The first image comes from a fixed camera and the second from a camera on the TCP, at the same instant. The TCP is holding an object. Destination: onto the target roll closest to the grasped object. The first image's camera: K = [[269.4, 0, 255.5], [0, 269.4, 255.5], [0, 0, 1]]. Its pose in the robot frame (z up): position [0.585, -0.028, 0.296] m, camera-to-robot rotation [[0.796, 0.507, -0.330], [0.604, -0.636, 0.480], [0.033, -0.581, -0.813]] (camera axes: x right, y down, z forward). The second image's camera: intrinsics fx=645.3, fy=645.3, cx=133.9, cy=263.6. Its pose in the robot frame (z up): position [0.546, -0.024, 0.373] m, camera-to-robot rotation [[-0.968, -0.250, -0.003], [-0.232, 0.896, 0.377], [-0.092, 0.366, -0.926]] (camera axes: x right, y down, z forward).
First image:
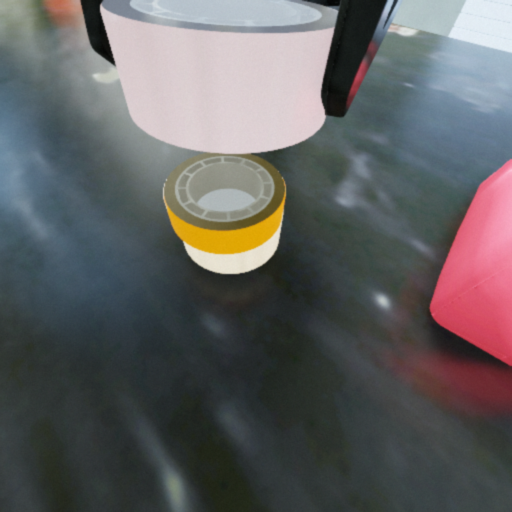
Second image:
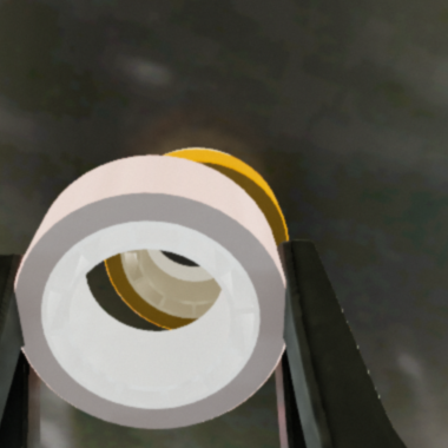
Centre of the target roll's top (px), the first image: (225, 185)
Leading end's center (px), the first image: (230, 105)
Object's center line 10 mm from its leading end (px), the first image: (229, 53)
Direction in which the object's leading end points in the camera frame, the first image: [-0.05, 0.65, 0.76]
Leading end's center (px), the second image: (154, 271)
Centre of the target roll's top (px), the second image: (194, 251)
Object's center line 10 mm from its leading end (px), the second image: (151, 299)
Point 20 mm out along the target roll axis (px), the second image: (194, 286)
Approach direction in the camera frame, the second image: [0.09, -0.37, 0.93]
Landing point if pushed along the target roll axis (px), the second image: (163, 219)
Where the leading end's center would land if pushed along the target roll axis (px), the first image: (234, 205)
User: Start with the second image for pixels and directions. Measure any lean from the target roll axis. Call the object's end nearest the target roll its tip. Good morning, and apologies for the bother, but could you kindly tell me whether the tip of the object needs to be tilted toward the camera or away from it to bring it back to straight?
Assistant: Away
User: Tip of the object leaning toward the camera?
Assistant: Yes
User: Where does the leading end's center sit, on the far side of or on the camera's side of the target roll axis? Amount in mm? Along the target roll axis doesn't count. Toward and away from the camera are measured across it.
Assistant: 7.1 mm to the camera's side
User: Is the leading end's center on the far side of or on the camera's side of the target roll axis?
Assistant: Camera's side
